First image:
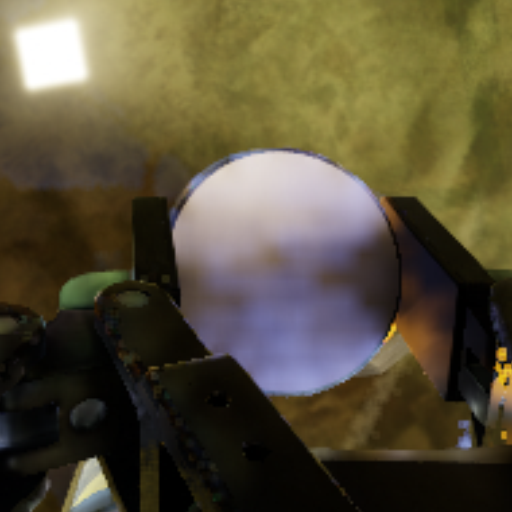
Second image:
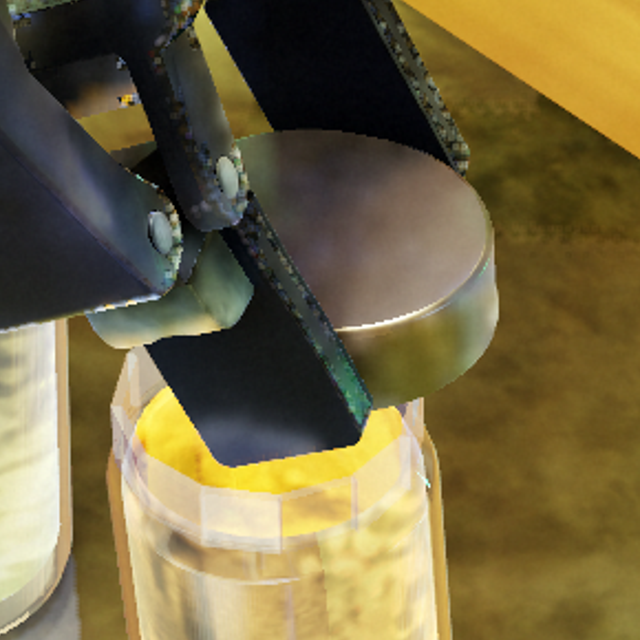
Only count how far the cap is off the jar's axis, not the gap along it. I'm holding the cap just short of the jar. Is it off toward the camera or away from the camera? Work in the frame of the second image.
It's off away from the camera.
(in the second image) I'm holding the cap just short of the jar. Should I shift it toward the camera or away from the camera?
I should shift it toward the camera.
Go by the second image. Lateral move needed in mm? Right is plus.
-7 mm
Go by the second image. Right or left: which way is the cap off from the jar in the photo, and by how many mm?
Right, 7 mm
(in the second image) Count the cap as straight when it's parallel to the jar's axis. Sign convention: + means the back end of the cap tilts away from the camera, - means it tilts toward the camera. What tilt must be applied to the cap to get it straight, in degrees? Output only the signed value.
-3
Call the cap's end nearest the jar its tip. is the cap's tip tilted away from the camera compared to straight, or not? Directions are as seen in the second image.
no
